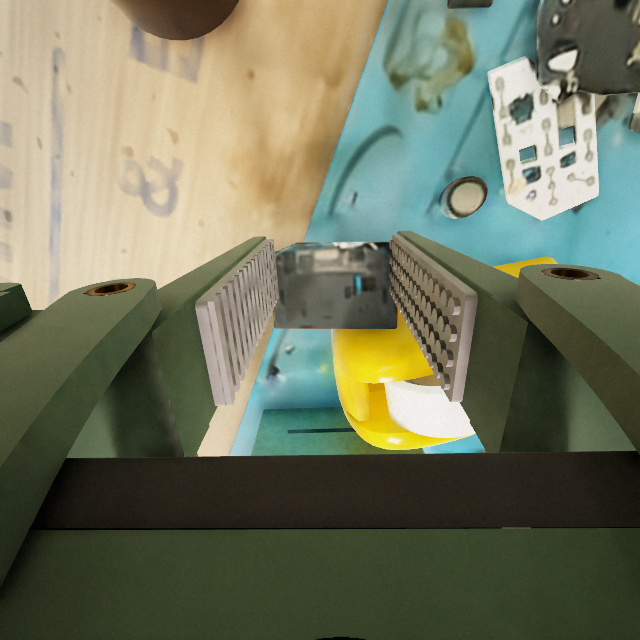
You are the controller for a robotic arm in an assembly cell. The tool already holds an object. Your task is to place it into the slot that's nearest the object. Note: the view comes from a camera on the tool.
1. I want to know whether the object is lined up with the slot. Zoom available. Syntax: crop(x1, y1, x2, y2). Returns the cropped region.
crop(200, 130, 580, 510)
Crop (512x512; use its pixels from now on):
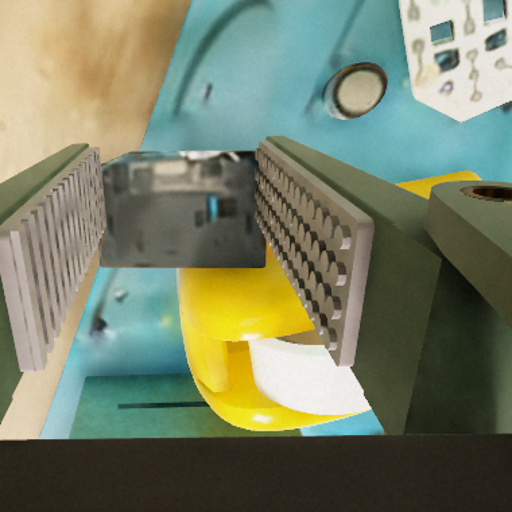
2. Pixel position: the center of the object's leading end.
(180, 267)
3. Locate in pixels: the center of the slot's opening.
(184, 404)
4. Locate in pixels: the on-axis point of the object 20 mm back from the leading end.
(178, 198)
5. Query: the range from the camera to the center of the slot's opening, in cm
16.8 cm
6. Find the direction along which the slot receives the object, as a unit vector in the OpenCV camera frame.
[0.04, 0.93, 0.36]
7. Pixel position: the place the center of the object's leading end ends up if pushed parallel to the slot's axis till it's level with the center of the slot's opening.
(185, 428)
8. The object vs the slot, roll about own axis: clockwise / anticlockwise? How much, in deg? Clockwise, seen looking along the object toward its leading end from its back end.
clockwise, 7°
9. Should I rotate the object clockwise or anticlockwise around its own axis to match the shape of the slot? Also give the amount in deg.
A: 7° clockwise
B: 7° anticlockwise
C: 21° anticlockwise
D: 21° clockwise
B
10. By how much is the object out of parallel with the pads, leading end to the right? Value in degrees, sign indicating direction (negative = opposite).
1
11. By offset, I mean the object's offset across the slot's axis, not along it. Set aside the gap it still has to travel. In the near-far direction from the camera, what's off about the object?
It's too near the camera.
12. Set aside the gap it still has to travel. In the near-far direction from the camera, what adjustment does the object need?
Move it farther from the camera.
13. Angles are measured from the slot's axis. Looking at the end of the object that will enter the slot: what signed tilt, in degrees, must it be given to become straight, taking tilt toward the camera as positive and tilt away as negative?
-6°
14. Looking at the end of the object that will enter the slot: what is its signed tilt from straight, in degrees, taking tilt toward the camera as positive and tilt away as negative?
6°
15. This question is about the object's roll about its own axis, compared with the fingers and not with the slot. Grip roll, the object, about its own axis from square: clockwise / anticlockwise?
clockwise
